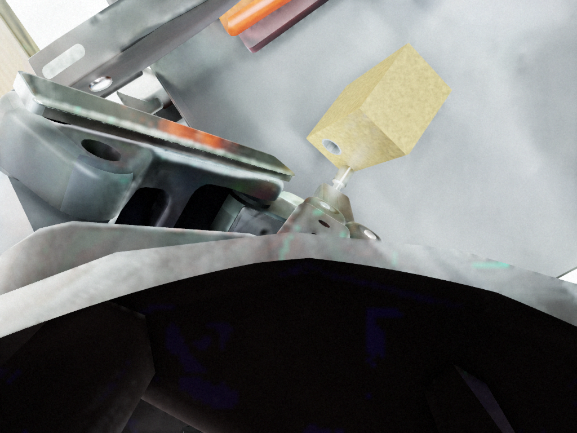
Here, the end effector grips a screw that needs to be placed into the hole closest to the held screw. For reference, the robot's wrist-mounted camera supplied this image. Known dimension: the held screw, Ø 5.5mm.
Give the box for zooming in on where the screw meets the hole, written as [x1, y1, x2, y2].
[290, 100, 390, 200]
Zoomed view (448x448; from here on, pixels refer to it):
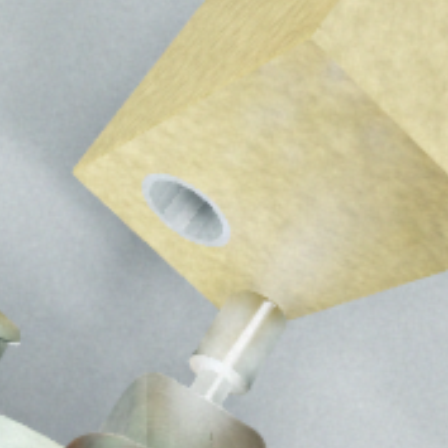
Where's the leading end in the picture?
(259,308)
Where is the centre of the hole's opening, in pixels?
(185,210)
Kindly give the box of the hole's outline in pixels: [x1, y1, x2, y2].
[149, 179, 222, 240]
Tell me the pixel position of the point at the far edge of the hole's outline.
(175,227)
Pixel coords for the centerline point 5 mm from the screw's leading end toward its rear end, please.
(231,355)
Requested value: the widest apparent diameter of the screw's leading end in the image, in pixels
66
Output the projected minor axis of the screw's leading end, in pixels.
28
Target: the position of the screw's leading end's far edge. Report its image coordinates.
(250,319)
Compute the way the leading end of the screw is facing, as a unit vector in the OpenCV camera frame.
[0.52, -0.81, 0.27]
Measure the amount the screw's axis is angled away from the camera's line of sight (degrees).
65
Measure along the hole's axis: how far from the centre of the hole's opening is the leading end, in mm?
0.8 mm
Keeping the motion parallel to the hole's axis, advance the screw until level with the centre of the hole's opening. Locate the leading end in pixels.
(264,301)
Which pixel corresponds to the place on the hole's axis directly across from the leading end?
(180,217)
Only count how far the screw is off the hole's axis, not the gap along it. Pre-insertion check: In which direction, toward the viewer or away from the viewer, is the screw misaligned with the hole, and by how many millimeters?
Away from the viewer, 5.0 mm
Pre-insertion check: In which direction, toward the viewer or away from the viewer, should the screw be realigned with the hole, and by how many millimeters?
Toward the viewer, 5.0 mm
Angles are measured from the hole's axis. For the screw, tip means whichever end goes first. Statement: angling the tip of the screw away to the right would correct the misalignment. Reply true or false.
true
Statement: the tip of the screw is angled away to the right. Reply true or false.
false
